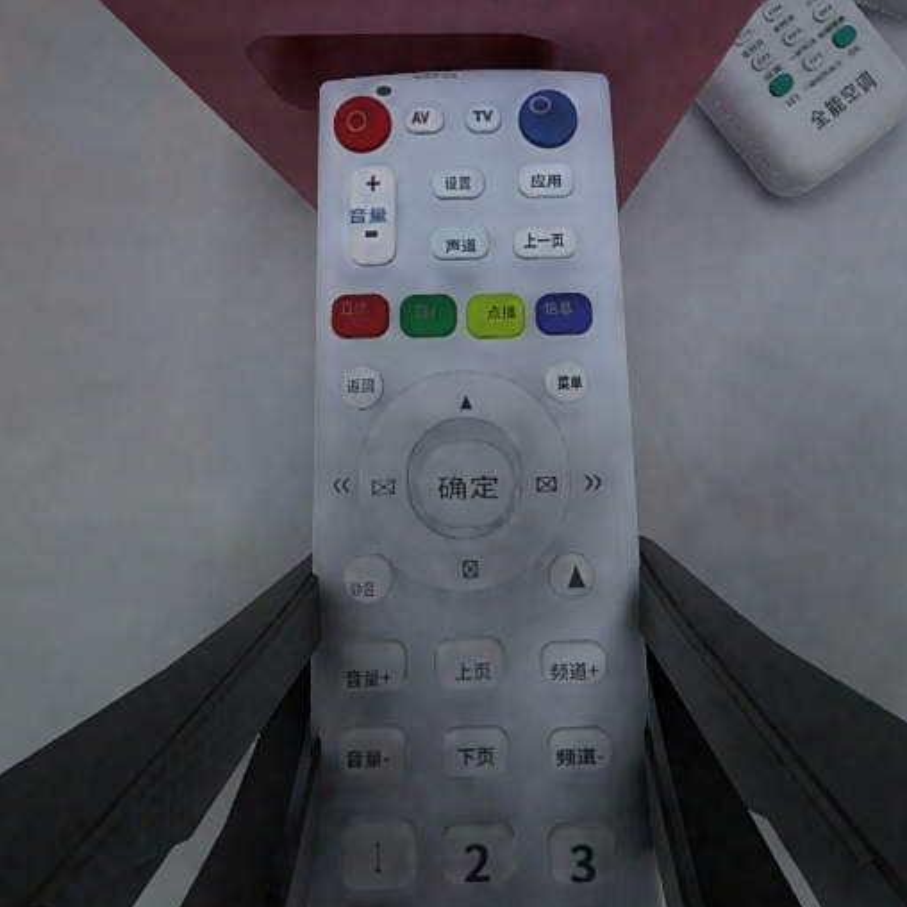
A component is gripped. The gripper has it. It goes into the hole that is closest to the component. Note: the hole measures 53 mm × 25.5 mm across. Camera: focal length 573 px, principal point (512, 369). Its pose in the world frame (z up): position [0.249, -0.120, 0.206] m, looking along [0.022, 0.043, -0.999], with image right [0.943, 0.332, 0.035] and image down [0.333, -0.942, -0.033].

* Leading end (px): (466, 94)
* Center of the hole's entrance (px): (412, 77)
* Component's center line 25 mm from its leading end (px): (469, 226)
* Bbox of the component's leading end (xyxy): [324, 62, 601, 122]
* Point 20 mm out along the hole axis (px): (414, 187)
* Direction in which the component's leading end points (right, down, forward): [-0.03, -0.99, 0.14]
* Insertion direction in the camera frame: [-0.02, -1.00, 0.03]
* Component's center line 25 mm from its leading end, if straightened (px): (469, 231)
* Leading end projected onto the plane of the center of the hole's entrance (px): (465, 77)
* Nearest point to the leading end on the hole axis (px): (412, 94)

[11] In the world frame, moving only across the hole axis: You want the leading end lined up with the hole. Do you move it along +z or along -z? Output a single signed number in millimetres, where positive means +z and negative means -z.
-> 0.2

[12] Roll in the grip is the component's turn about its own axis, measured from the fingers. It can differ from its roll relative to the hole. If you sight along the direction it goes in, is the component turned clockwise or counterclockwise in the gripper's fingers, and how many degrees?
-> Counterclockwise, 2 degrees

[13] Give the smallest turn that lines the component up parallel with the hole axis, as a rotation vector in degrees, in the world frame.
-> [6, 2, 0]

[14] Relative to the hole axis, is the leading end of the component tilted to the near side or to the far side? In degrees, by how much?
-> 6 degrees to the far side

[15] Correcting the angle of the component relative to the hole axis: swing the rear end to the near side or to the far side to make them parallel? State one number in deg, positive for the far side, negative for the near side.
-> 6

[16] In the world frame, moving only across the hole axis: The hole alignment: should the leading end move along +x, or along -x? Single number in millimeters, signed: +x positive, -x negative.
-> -9.0

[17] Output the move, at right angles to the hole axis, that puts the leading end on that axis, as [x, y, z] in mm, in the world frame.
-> [-9.0, -3.4, 0.2]

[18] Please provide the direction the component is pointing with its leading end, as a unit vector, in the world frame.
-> [-0.36, 0.93, -0.11]

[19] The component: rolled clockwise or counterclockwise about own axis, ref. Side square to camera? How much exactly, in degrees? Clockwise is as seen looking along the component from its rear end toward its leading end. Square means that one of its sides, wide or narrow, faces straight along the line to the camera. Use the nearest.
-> 4 degrees counterclockwise
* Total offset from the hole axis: 9.6 mm
